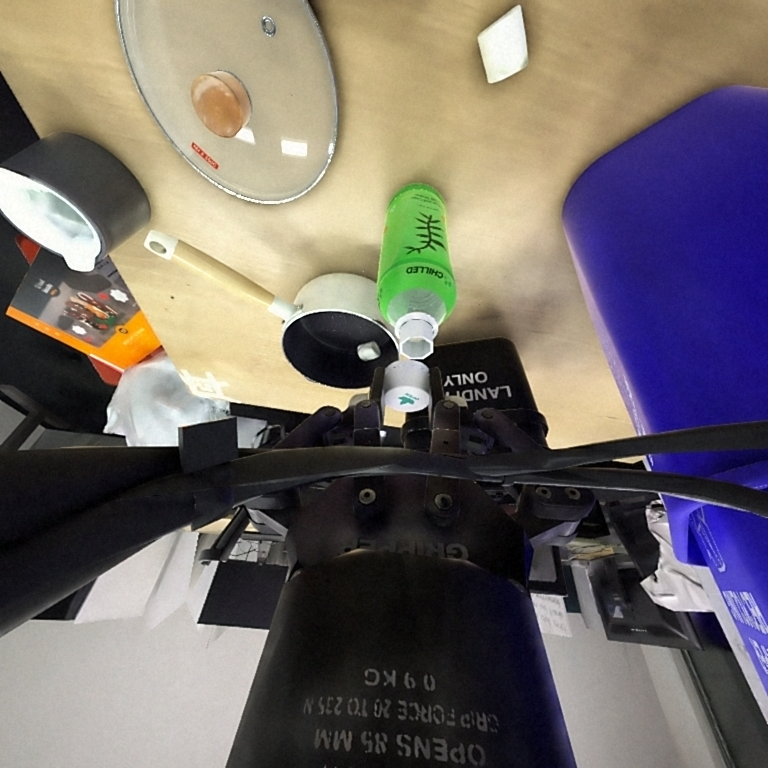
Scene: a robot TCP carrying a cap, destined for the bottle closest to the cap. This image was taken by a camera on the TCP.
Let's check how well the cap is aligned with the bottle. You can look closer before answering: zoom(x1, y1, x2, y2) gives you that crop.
zoom(340, 300, 450, 410)
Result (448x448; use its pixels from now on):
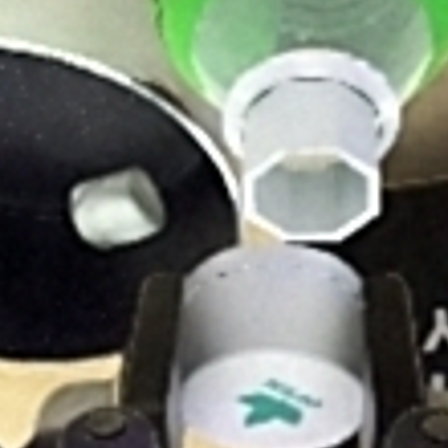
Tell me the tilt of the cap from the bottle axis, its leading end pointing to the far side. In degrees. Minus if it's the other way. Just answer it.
-0.6
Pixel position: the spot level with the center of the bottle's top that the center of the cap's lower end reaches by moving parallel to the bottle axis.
x=275, y=189
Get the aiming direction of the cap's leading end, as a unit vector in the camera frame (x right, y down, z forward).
[0.05, -0.81, 0.58]
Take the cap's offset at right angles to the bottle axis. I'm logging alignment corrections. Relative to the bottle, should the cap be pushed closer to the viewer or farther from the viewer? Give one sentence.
It should be pushed farther from the viewer.
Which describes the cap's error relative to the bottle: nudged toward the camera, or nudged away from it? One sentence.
It's nudged toward the camera.
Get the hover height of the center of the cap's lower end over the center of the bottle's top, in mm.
25 mm
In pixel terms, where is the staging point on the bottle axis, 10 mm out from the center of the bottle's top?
x=310, y=239
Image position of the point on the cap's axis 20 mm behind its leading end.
x=272, y=405
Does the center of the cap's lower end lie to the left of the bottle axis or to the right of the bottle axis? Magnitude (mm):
Left, 6 mm
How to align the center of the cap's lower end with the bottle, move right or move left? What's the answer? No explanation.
Right
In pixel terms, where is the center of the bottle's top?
x=310, y=196
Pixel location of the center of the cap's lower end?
x=273, y=301
